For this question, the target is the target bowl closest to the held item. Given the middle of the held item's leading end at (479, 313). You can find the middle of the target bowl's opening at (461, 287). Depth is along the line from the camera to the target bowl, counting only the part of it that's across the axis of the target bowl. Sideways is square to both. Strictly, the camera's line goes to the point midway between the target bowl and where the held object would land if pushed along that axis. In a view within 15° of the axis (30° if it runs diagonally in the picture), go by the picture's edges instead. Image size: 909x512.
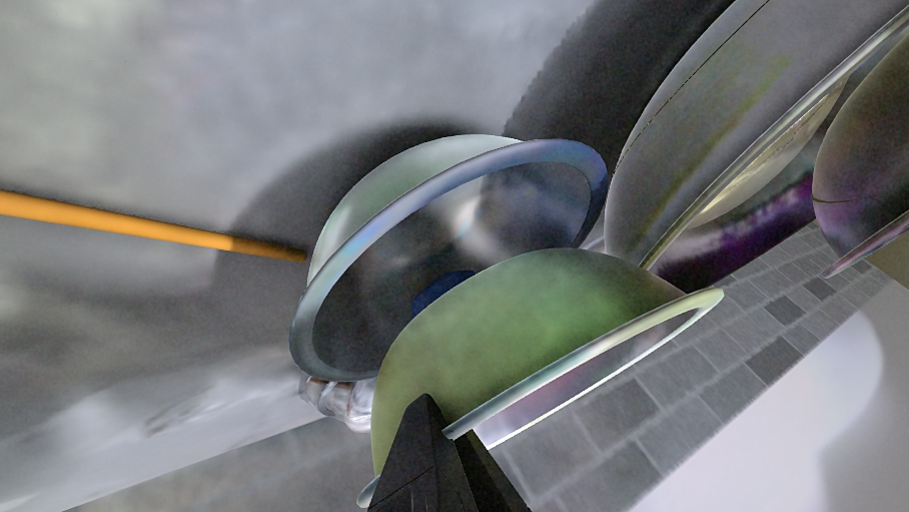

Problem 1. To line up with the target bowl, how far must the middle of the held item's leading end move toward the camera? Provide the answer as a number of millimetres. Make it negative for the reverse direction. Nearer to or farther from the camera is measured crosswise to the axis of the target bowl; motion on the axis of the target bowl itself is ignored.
12.3
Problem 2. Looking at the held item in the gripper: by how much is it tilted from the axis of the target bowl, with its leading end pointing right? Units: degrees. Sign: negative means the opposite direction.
2
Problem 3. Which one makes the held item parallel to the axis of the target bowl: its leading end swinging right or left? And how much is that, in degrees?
left, 2 degrees
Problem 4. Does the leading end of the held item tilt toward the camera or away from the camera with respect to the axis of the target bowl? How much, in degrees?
toward, 1 degree
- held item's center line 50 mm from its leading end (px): (539, 409)
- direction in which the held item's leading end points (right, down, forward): [-0.43, -0.74, 0.52]
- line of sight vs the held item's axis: 73 degrees
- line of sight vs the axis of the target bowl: 68 degrees
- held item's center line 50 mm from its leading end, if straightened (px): (542, 407)
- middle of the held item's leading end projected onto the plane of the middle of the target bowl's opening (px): (466, 294)
